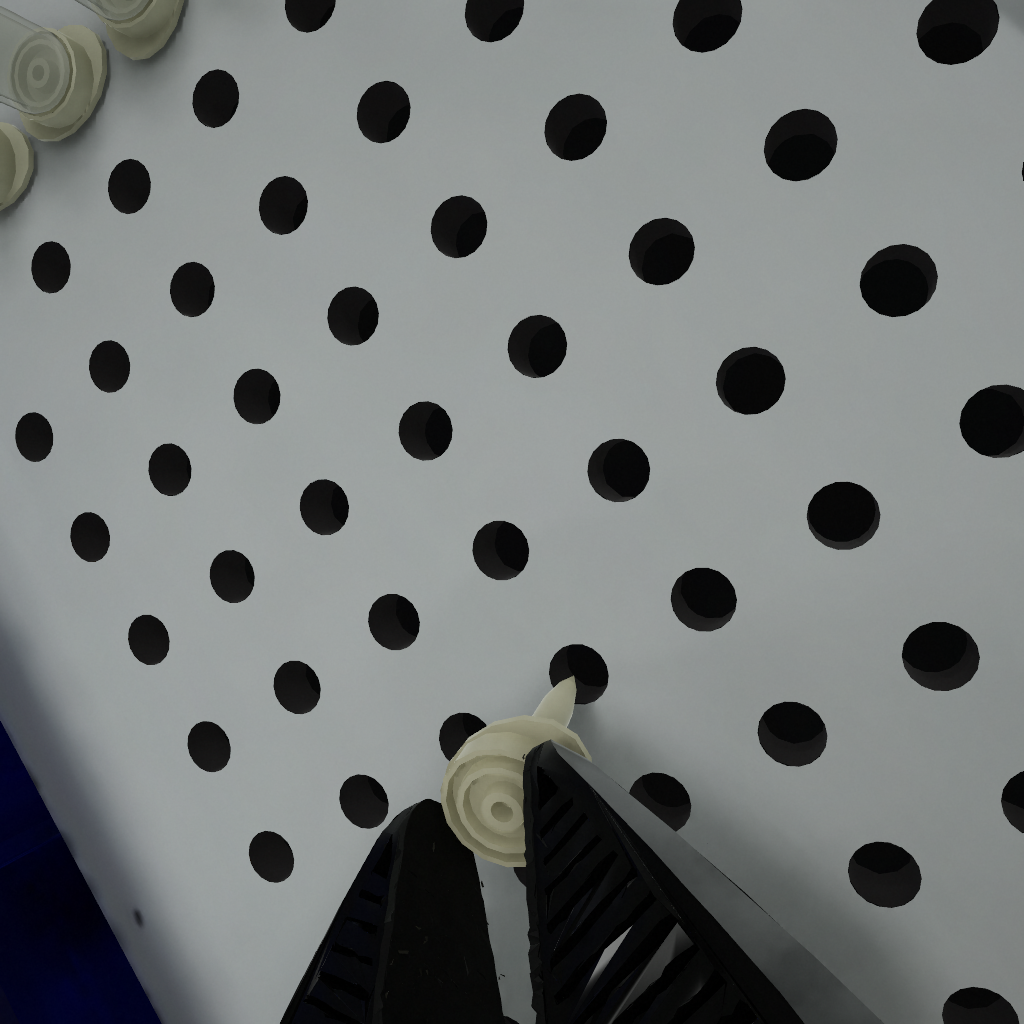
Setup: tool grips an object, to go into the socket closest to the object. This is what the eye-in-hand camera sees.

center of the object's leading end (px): (574, 675)
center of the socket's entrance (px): (578, 674)
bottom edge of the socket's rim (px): (578, 704)
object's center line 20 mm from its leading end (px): (541, 736)
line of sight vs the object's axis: 29.6°
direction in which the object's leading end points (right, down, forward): [0.30, -0.27, 0.92]
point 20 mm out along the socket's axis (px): (543, 709)
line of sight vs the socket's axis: 21.0°
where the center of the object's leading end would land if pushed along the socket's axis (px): (576, 673)
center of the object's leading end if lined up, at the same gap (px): (576, 676)

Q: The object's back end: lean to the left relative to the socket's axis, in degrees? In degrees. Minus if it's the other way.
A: -1.4

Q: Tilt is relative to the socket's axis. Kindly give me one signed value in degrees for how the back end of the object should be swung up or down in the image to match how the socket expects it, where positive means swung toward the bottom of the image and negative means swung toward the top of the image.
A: -11.2°
